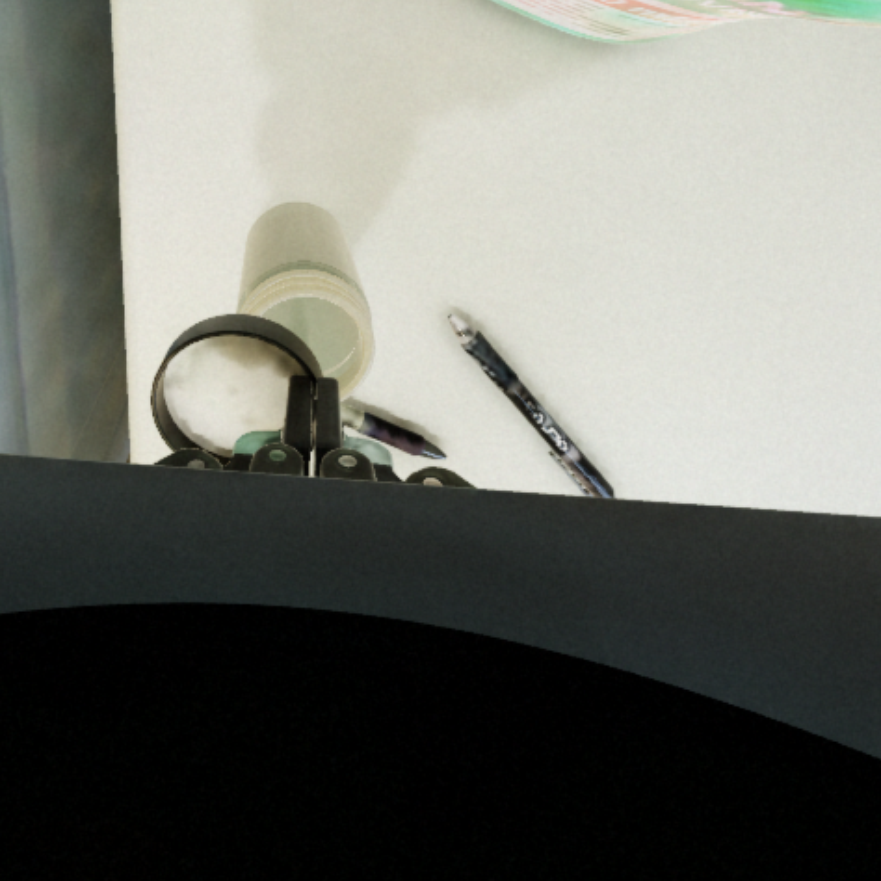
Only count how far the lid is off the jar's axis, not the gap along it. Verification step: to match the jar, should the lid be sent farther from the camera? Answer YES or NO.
NO
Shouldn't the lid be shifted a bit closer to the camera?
Yes
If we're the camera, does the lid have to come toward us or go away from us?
toward us
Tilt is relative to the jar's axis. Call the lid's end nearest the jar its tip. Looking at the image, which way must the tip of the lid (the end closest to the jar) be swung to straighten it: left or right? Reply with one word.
left
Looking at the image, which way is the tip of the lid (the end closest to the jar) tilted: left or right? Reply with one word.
right
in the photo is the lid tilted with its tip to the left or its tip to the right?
right
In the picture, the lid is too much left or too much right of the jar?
Too much left
